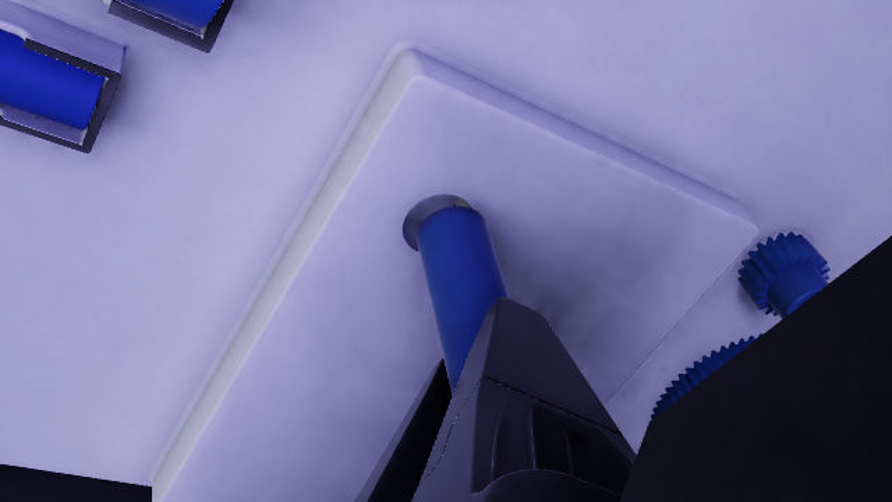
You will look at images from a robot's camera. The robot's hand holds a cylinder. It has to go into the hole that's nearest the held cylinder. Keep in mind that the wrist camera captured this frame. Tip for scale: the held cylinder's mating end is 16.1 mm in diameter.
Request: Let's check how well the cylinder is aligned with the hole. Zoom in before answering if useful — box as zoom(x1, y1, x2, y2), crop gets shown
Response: zoom(370, 150, 570, 350)
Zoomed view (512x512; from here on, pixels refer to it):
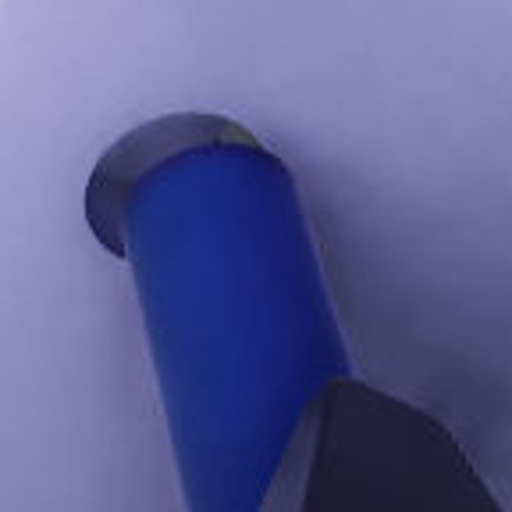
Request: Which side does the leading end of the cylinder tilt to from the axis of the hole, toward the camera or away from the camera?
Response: toward
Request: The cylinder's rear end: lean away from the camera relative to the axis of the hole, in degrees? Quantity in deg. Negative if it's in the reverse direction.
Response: 6
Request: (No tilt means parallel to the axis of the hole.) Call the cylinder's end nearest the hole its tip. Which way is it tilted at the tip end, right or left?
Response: right
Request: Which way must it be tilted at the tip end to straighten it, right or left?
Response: left
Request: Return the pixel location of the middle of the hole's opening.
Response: [178, 192]
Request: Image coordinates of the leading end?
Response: [208, 206]
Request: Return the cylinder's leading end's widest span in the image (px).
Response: 182
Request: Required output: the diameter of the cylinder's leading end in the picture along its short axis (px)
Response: 126
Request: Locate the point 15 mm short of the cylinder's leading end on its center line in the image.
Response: [242, 332]
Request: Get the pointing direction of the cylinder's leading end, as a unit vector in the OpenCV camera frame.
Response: [-0.18, -0.71, 0.68]
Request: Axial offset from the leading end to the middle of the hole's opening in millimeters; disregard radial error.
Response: 2.6 mm
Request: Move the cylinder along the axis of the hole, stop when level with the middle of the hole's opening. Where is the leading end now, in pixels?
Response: [201, 188]
